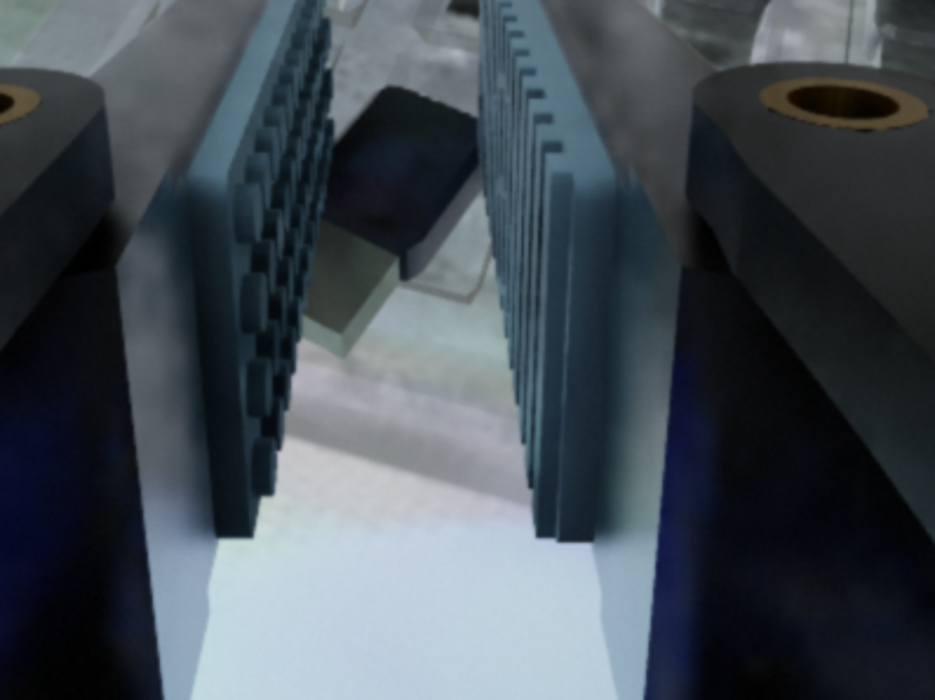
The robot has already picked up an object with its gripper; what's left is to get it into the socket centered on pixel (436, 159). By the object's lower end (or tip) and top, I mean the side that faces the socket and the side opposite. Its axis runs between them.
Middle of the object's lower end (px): [373, 233]
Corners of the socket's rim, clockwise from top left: [402, 45], [549, 75], [478, 297], [309, 254]
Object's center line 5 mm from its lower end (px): [371, 203]
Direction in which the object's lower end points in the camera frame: [0.04, 0.65, 0.76]
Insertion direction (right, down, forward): [0.05, 0.64, 0.77]
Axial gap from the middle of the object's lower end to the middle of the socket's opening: 9.9 mm
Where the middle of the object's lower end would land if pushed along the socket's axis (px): [377, 286]
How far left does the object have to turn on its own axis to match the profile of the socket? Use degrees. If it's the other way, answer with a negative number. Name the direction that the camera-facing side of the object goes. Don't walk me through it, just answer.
-13.7
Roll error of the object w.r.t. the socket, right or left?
Left
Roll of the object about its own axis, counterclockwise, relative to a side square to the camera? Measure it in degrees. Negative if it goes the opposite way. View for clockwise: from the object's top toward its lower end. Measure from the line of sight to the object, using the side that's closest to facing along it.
-35.5
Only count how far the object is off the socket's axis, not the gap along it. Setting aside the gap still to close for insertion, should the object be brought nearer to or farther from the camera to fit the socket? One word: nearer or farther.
farther
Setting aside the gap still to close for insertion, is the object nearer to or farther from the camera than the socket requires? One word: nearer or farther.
nearer
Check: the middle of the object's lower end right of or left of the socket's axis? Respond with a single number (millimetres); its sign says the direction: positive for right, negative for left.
-7.4
